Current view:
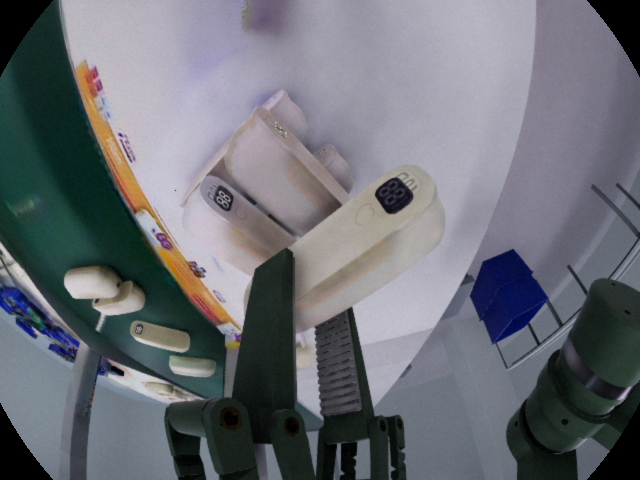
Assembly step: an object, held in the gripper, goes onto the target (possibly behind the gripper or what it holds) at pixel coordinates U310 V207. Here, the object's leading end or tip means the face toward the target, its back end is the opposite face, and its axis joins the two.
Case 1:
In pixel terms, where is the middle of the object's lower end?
(332, 239)

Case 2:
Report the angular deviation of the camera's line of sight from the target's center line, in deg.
36°

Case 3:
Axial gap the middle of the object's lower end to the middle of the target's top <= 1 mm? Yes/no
no

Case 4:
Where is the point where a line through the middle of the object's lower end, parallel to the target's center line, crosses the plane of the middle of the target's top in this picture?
(327, 219)

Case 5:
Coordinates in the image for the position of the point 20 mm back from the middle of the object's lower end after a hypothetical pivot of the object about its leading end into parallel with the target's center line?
(339, 268)

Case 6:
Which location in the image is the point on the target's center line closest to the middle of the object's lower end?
(313, 227)

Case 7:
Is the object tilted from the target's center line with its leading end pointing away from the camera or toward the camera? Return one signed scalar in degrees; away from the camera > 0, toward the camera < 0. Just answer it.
1

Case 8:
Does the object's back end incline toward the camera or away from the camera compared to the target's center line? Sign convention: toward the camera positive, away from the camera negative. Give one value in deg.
1

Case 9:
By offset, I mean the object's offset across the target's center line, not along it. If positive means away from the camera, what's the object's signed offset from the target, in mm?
+11 mm

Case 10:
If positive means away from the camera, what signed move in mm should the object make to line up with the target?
-11 mm

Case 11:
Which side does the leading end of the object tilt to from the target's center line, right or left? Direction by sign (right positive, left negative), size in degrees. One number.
-4

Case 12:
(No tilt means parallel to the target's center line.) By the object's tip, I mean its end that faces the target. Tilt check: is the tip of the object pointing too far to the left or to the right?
left

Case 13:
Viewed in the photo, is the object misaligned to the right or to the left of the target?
Right

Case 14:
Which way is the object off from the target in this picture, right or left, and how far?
Right, 8 mm
